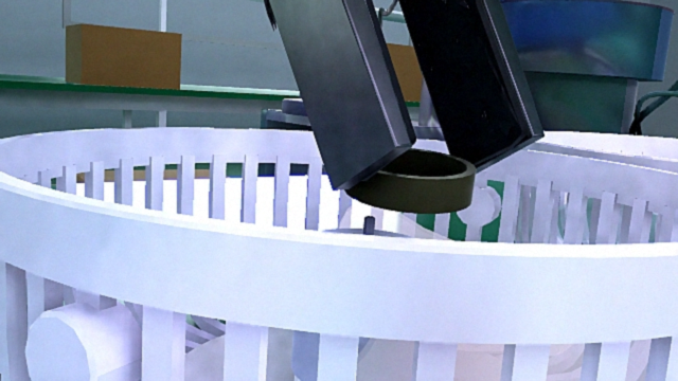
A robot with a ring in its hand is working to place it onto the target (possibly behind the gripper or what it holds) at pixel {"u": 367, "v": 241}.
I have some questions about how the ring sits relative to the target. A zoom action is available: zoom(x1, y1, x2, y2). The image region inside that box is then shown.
zoom(210, 30, 560, 380)
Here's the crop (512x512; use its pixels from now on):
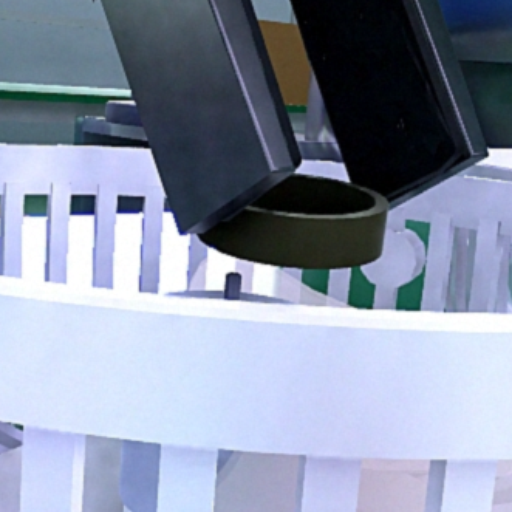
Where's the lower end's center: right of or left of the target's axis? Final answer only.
right
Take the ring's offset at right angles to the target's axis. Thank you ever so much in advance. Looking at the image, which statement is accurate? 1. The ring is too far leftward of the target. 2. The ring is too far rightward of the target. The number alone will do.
2
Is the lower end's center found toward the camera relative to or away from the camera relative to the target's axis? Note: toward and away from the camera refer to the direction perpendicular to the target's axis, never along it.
away
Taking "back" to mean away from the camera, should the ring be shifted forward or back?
forward
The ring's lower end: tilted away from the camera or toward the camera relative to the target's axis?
away
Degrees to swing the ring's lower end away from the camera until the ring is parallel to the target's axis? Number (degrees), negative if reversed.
-7
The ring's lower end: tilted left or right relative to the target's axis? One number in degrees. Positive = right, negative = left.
-1
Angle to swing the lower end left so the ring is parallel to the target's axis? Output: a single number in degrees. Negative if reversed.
-1
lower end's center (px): [288, 239]
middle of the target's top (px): [230, 310]
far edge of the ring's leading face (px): [288, 216]
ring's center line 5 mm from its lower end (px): [292, 208]
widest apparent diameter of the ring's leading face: 186 px
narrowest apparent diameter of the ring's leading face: 51 px
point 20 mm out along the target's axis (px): [240, 179]
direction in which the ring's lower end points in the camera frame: [-0.08, 0.96, 0.28]
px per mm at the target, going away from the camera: 1.5
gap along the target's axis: 0.0109 m
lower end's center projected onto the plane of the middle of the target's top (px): [283, 308]
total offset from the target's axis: 0.0090 m
